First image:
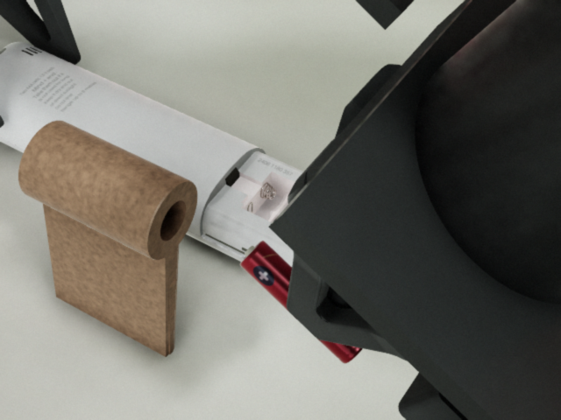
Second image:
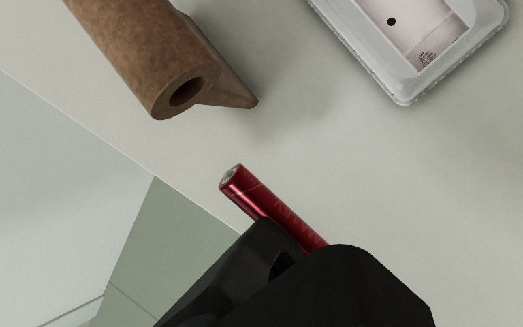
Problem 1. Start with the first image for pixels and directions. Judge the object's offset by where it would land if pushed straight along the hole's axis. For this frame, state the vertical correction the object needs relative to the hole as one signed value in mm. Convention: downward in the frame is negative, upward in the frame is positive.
-2.2 mm
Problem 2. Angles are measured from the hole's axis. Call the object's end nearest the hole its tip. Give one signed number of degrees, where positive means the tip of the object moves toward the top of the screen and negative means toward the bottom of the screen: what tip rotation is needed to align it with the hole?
-17
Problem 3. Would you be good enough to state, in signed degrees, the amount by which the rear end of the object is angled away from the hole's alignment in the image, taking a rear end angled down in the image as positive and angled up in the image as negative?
+17°
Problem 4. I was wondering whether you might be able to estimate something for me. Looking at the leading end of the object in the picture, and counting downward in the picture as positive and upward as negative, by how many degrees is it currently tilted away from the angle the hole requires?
-17°
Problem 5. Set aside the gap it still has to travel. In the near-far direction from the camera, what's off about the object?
It's too near the camera.
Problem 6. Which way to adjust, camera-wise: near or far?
Far.
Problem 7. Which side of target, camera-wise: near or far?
Near.
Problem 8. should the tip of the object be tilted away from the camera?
yes
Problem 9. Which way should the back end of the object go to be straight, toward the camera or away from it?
Toward the camera, by 22°.
